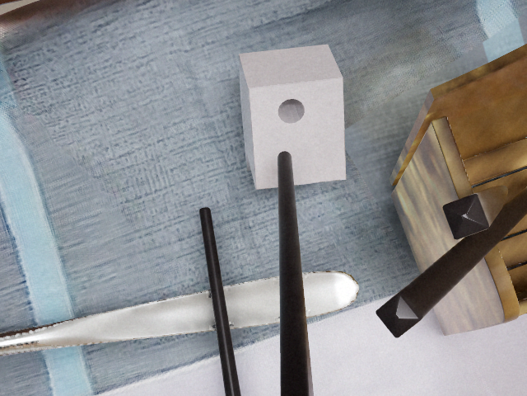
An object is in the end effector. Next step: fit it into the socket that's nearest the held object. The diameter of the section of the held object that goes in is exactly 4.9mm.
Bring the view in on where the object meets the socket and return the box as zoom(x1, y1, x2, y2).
zoom(210, 80, 350, 220)
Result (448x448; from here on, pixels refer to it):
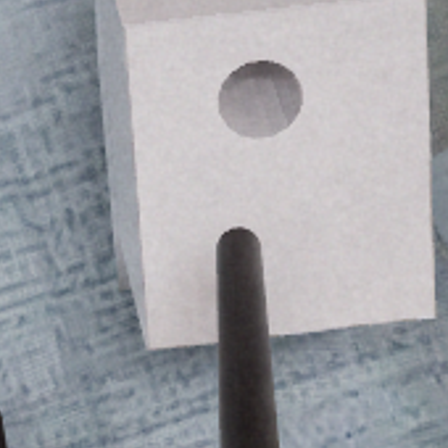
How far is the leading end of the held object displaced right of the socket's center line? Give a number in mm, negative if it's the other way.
-7
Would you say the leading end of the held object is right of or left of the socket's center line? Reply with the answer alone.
left
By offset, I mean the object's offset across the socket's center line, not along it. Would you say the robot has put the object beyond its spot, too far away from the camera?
Yes
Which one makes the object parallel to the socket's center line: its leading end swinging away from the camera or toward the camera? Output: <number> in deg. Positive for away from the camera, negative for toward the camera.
-5.8
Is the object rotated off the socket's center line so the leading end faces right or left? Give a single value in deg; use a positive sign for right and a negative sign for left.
5.3
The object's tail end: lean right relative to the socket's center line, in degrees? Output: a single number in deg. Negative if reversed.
-5.3
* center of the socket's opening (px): x=260, y=99
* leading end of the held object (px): x=238, y=244
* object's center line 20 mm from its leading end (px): x=243, y=327
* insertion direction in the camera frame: [-0.12, -0.49, 0.86]
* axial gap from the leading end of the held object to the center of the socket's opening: 28 mm
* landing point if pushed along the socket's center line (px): x=202, y=124
